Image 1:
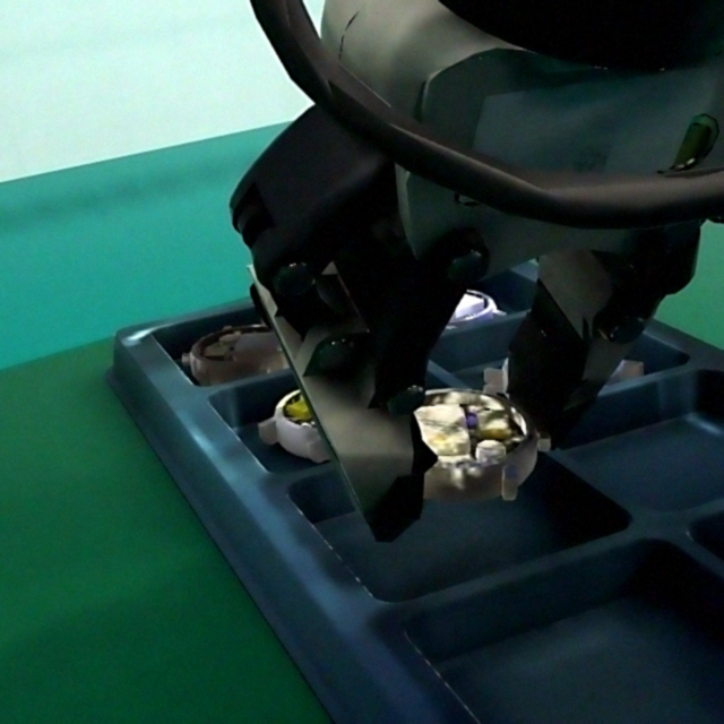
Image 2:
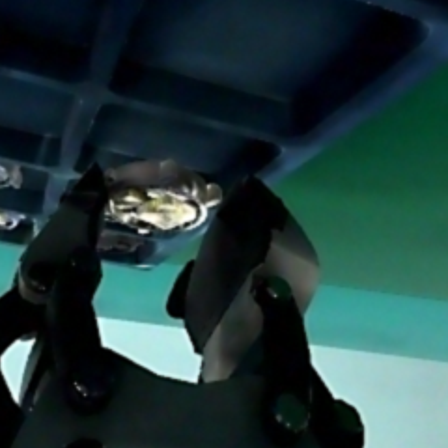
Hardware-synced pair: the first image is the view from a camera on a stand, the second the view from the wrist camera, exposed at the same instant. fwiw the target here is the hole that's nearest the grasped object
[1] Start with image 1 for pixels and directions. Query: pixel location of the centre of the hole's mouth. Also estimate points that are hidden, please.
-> (450, 503)

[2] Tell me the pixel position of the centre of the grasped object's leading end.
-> (455, 461)

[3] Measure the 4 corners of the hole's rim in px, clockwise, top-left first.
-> (279, 485), (501, 423), (642, 523), (383, 608)

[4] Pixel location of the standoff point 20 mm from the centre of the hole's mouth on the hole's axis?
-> (445, 425)

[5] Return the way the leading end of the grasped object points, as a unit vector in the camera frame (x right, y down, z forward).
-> [0.01, 0.89, 0.46]

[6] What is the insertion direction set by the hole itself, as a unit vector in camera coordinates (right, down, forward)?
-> [0.09, 0.92, 0.37]

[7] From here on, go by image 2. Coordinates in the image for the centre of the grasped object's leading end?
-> (158, 185)

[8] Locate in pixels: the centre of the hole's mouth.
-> (168, 161)

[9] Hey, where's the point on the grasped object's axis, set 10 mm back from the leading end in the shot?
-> (155, 211)

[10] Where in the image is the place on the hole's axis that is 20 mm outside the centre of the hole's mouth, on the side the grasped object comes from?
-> (162, 213)

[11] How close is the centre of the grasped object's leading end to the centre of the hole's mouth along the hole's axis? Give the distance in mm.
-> 9.7 mm

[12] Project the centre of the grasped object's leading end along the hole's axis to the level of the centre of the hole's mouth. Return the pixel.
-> (161, 160)

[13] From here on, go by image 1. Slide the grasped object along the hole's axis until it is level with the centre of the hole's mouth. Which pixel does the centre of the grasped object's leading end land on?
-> (457, 498)

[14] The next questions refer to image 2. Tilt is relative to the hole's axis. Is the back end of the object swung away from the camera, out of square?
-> No

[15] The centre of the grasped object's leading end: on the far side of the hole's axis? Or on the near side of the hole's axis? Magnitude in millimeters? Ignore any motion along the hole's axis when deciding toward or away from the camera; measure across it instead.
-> 0.4 mm to the far side

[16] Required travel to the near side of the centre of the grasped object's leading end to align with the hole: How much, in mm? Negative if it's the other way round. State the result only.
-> 0.4

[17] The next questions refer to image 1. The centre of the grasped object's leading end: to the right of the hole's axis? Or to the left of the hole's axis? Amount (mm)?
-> 1.7 mm right

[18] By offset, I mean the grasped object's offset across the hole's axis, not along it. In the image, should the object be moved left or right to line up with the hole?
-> Left
